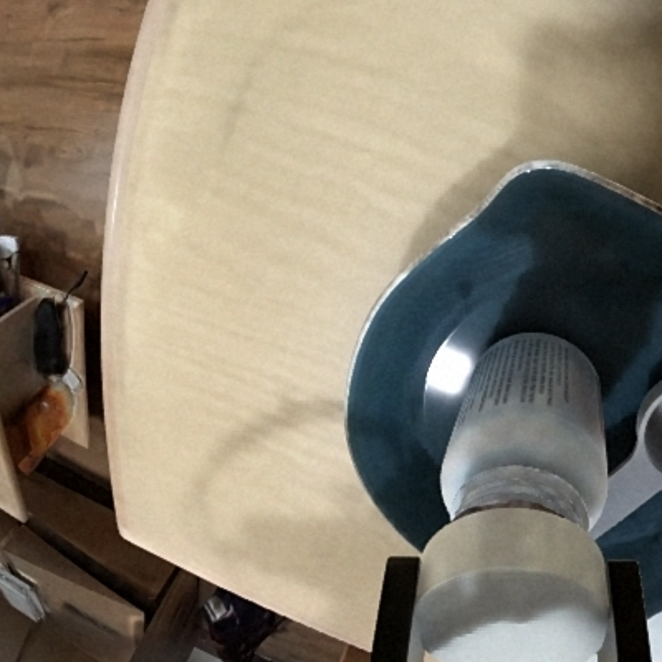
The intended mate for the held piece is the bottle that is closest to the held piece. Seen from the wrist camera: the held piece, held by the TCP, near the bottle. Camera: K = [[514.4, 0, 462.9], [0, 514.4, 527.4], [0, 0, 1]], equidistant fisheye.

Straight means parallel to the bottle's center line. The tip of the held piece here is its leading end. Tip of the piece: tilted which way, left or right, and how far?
6° to the left
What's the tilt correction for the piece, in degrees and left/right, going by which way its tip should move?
6° right
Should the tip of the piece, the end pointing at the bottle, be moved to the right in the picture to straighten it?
Yes
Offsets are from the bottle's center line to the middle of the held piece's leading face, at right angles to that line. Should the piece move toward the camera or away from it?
away
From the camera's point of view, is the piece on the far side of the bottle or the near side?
The near side
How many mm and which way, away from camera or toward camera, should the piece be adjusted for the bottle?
5.9 mm away from the camera.
